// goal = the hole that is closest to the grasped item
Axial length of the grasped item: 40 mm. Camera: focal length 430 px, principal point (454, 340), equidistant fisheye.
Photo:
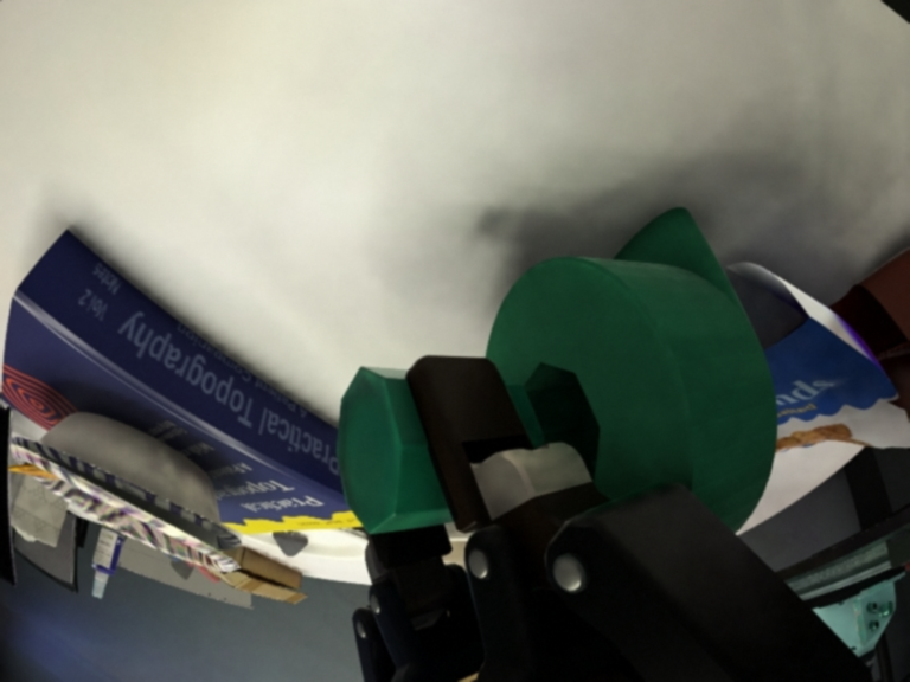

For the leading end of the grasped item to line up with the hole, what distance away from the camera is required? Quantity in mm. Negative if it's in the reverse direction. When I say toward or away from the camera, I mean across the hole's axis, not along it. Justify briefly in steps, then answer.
Leading end at (494, 443), hole at (552, 434)
Gap along the axis ≈ 13.1 mm
Pushed straight in, it lands at (534, 437)
Its miss has a component of 18.6 px farther from the camera
Scale that way ≈ 1.83 px/mm
Offset = 18.6 / 1.83 = 10.2 mm
So: -10.2

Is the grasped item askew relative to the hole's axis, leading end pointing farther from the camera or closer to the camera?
farther

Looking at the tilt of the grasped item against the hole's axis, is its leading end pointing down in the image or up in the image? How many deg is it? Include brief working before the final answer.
Leading end at (494, 443)
30 mm back along its center line: (397, 447)
If it were straight, that would be at (389, 457)
The difference has a component of 8.9 px up in the image
At about 3.97 px/mm, that's 8.9 / 3.97 = 2.2 mm
Its rear end leans asin(2.2 / 30) = 4° that way, so its leading end points down in the image
So: 4° down

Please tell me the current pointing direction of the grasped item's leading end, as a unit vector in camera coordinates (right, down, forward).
[0.83, 0.10, 0.55]

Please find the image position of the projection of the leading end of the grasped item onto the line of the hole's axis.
(510, 441)
